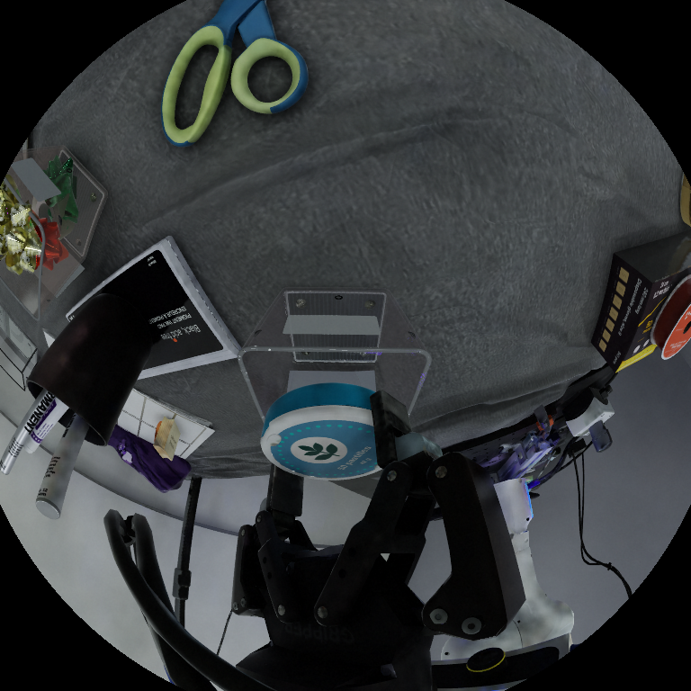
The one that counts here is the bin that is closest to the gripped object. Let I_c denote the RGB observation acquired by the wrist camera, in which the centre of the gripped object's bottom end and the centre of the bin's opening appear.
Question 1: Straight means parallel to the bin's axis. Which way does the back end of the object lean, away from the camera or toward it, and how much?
Toward the camera, 5 degrees.
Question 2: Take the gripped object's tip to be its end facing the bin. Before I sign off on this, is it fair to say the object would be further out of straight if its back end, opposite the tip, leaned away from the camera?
No
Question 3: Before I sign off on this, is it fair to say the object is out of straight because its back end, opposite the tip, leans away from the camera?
No
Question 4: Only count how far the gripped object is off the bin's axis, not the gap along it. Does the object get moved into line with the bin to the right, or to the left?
right
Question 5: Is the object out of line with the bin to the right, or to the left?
left
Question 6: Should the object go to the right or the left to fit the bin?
It should go to the right.
